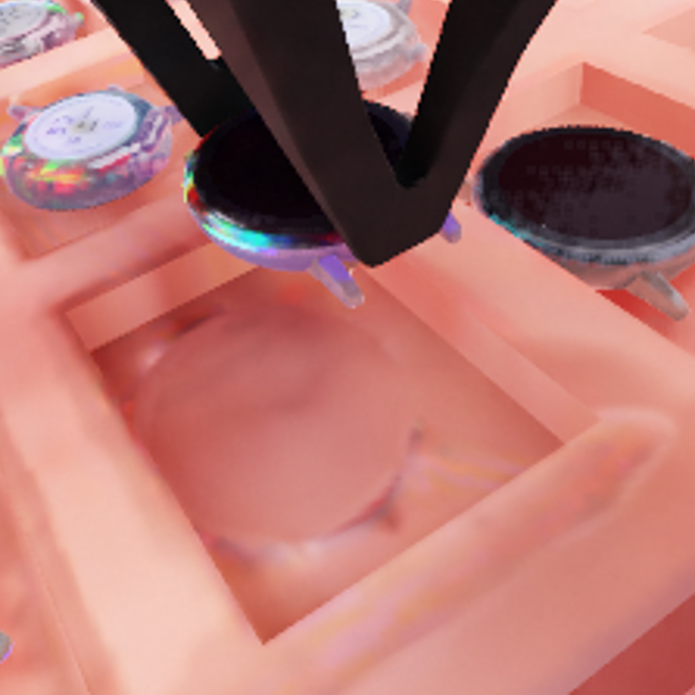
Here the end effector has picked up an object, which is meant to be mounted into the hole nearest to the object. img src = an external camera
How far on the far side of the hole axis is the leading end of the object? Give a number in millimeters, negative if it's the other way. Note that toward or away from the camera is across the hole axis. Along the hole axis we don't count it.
25
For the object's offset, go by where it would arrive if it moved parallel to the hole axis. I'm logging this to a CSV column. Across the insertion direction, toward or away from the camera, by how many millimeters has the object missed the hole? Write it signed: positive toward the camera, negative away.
-25
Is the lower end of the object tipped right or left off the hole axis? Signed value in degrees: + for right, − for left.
1
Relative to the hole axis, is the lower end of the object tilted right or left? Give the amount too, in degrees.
Right, 1°
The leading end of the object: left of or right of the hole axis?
Right
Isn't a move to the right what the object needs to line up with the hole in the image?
No
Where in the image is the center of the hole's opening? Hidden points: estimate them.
x=298, y=360
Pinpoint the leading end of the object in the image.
x=310, y=204
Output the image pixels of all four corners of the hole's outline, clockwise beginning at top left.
x=64, y=313, x=317, y=188, x=603, y=421, x=264, y=654
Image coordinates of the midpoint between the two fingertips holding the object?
x=309, y=182
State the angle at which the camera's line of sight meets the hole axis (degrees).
41°
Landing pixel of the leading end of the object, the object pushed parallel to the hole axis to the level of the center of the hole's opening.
x=316, y=250
